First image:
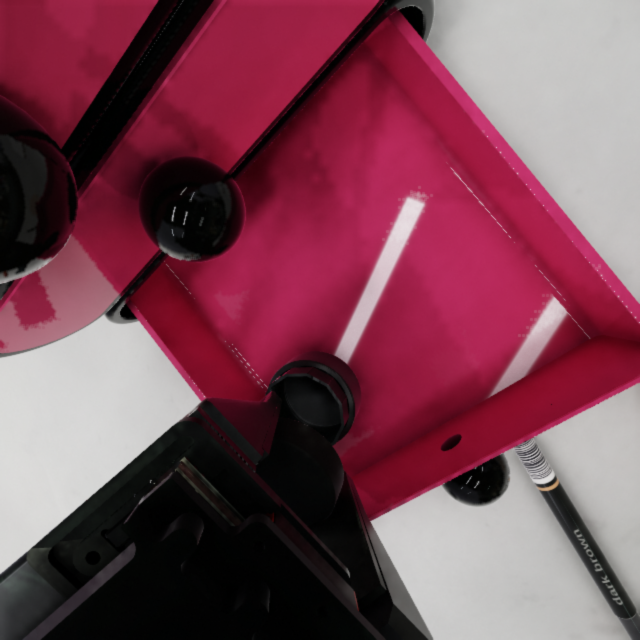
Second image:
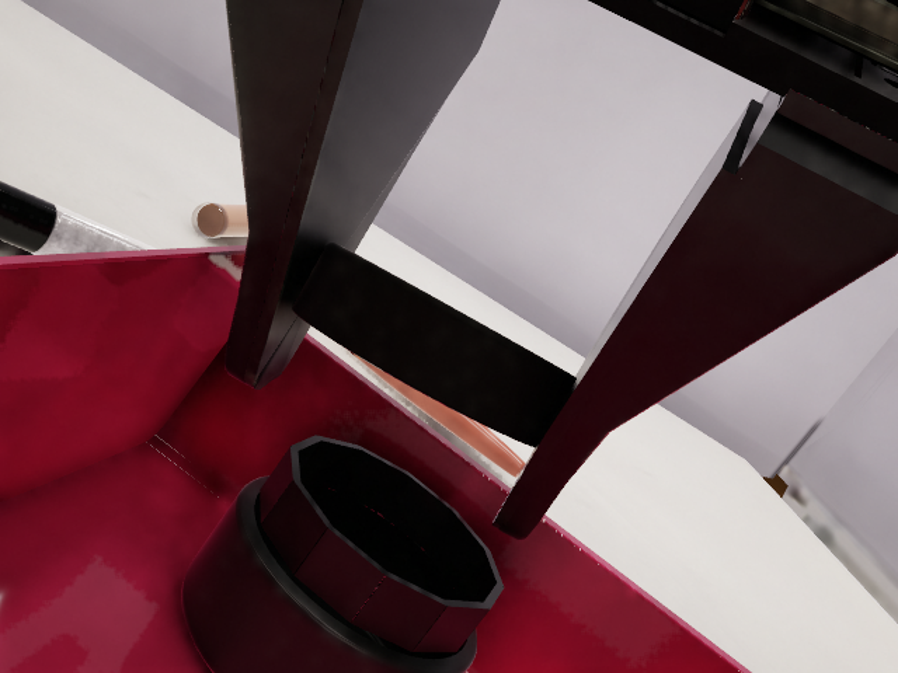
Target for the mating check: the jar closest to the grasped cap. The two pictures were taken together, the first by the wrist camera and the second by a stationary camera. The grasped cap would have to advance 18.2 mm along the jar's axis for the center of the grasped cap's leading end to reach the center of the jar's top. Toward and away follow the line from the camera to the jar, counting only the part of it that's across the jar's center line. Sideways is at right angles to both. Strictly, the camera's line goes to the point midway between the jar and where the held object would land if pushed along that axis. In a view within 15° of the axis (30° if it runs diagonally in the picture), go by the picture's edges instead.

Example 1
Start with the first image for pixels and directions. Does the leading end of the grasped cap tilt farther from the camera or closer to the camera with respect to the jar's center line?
Closer
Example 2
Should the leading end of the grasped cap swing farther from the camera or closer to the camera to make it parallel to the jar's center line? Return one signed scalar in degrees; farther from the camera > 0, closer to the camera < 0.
12
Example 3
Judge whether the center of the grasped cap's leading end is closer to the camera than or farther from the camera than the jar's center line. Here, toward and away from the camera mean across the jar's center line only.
Farther
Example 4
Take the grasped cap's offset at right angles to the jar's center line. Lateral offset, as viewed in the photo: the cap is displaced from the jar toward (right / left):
Right
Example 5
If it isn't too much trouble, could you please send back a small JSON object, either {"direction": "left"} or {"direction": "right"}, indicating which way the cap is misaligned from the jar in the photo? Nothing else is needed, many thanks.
{"direction": "right"}
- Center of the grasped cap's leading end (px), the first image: [291, 461]
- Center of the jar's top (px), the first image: [302, 414]
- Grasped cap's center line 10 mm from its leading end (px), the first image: [282, 478]
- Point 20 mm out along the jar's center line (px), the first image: [286, 434]
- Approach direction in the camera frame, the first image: [0.29, -0.20, 0.93]
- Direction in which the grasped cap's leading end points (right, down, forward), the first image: [0.33, -0.40, 0.85]
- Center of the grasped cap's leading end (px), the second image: [417, 379]
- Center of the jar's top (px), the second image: [398, 517]
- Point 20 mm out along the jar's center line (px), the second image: [470, 421]
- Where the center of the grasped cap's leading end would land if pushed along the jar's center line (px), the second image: [356, 464]
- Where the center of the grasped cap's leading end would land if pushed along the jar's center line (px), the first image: [305, 440]
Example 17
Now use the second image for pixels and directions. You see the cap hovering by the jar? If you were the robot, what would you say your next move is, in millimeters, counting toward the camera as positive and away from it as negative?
+8 mm
